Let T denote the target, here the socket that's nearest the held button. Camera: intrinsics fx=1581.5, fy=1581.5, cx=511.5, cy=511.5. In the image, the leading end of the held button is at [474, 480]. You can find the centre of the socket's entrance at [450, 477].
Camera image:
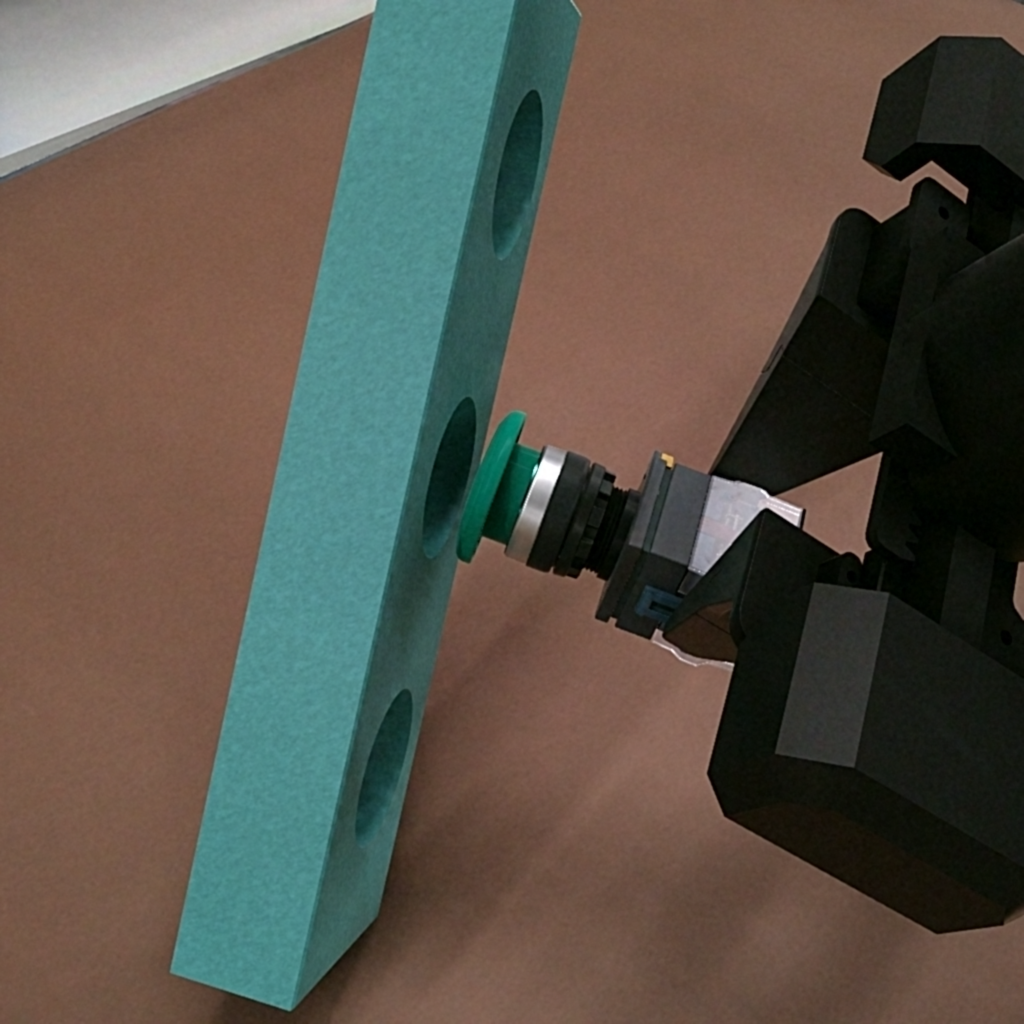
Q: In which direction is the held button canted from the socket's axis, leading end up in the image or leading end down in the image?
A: up

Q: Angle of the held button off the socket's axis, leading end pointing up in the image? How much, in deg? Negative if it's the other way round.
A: 6.5

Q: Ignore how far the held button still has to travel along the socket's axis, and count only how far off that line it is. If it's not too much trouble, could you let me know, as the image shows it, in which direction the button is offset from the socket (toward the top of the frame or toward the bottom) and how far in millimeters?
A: Toward the top of the frame, 0.7 mm

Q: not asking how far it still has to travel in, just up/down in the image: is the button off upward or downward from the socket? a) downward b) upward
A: b

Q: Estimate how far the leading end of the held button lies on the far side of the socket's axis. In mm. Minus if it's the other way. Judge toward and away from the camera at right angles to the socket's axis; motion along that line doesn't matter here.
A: -1.5

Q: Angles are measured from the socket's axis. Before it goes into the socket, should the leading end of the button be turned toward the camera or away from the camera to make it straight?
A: away
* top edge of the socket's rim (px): [470, 397]
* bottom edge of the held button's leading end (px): [450, 544]
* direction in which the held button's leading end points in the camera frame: [-0.94, -0.35, 0.01]
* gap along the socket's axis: 6.3 mm
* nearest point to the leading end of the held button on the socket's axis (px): [474, 484]
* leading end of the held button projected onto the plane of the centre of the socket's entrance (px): [449, 474]
